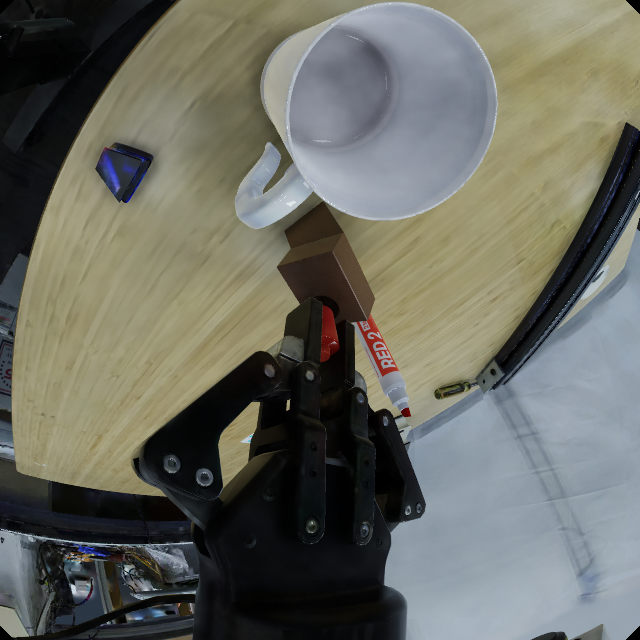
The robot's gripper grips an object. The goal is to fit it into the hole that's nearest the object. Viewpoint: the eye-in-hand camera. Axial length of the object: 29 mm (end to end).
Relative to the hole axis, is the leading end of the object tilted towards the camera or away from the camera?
Away
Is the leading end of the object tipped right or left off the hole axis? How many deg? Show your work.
Leading end at (319, 315)
20 mm back along its center line: (320, 343)
If it were straight, that would be at (305, 341)
The difference has a component of 13.9 px right
At about 2.02 px/mm, that's 13.9 / 2.02 = 6.9 mm
Its rear end leans asin(6.9 / 20) = 20° that way, so its leading end points left
Answer: Left, 20°
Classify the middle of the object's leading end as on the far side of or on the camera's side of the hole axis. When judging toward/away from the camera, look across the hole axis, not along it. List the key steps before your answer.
Leading end at (319, 315), hole at (324, 307)
Gap along the axis ≈ 9.1 mm
Pushed straight in, it lands at (324, 304)
Its miss has a component of 3.0 px towards the camera
Scale that way ≈ 1.24 px/mm
Offset = 3.0 / 1.24 = 2.4 mm
Answer: Camera's side
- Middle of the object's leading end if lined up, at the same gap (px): (319, 318)
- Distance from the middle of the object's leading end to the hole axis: 2.6 mm
